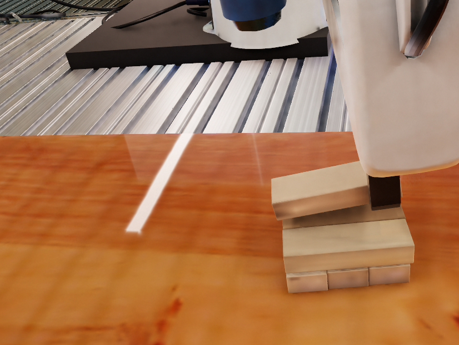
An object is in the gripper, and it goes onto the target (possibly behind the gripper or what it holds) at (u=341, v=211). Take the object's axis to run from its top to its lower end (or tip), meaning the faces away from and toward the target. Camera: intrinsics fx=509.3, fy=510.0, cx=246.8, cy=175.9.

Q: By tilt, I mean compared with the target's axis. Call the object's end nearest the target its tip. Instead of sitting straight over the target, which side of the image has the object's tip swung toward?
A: Right

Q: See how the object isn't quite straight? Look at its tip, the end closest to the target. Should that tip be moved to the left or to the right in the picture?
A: Left

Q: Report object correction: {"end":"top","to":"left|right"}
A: {"end":"top","to":"right"}

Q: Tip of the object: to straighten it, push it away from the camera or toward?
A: Toward

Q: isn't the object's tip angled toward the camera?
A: no

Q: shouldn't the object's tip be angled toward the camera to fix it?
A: yes

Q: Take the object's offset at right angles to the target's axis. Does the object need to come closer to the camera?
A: No.

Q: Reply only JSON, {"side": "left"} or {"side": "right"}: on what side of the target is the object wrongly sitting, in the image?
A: {"side": "left"}

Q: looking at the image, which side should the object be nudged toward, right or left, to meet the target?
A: right
